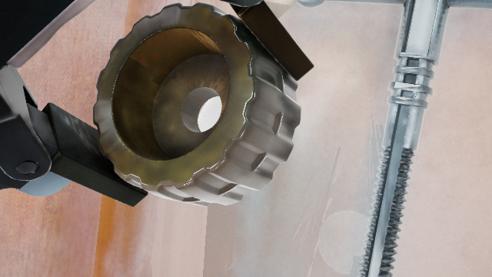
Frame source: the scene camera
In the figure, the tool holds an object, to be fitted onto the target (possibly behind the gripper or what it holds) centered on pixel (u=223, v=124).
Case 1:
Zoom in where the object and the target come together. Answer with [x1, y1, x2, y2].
[110, 10, 350, 250]
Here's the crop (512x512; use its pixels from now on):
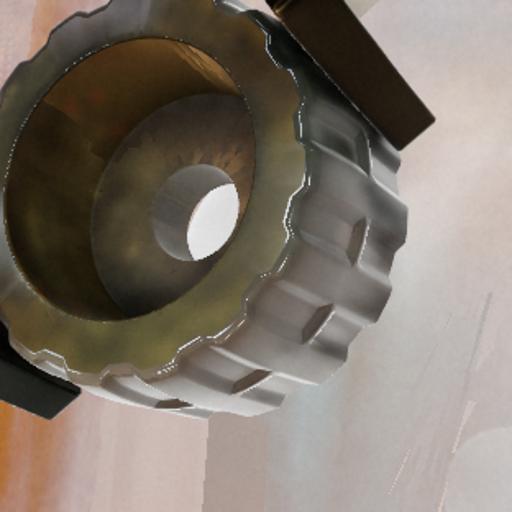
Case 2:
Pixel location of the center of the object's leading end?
[231, 230]
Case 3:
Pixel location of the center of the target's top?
[241, 243]
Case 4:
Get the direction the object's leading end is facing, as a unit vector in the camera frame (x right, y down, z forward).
[0.42, 0.20, 0.88]
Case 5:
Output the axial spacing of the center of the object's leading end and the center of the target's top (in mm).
9.1 mm
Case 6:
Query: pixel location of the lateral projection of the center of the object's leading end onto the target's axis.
[217, 235]
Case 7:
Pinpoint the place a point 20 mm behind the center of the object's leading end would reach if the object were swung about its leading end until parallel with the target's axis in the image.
[170, 208]
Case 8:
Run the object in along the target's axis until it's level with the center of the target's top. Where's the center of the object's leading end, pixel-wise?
[254, 239]
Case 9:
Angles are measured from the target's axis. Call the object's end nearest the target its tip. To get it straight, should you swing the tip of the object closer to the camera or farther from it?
farther
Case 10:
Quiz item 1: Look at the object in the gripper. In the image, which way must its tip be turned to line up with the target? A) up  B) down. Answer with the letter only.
A
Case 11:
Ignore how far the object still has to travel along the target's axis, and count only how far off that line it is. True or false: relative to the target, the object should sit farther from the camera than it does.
True
